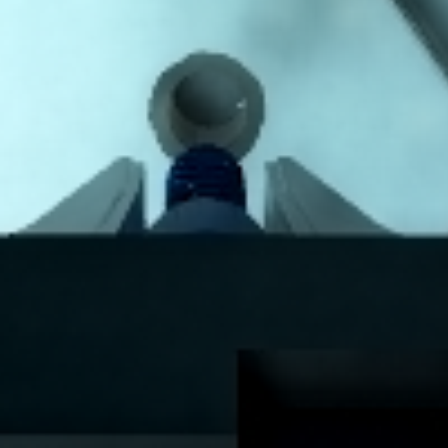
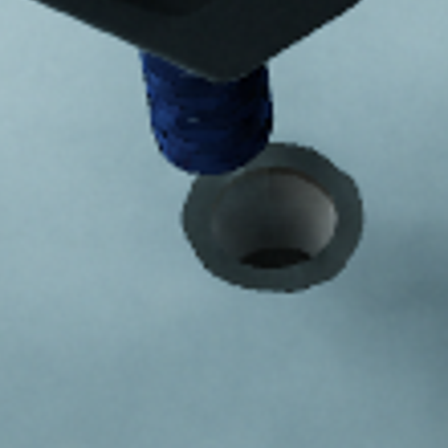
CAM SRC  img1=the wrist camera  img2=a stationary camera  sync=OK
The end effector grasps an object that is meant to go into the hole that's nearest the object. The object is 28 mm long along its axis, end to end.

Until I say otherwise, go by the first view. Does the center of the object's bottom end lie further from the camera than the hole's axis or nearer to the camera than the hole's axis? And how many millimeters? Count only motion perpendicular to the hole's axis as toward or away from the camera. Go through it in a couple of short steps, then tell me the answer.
The first view: leading end at [205, 184], hole at [207, 111]
The second view: leading end at [213, 125], hole at [273, 217]
Let g be the gap along the axis, d the offset away from the first view's camera, and s the offset to the right in the first view
s ≈ 0.5 mm
In the first view it looks 6.8 mm out along the axis: 0.26 g + 0.97 d = 6.8
In the second view it looks 6.4 mm out along the axis: 0.58 g - 0.09 d - 0.81 s = 6.4
Solving: g = 12.3 mm, d = 3.7 mm
Answer: 3.7 mm further
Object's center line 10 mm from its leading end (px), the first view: [204, 223]
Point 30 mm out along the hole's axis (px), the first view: [198, 203]
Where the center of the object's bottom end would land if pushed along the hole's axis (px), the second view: [221, 231]
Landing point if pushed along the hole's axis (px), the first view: [208, 148]
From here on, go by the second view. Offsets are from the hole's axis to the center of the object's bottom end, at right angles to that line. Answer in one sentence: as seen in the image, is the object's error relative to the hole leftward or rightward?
Its error is leftward.
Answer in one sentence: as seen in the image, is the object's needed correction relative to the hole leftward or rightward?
Its needed correction is rightward.
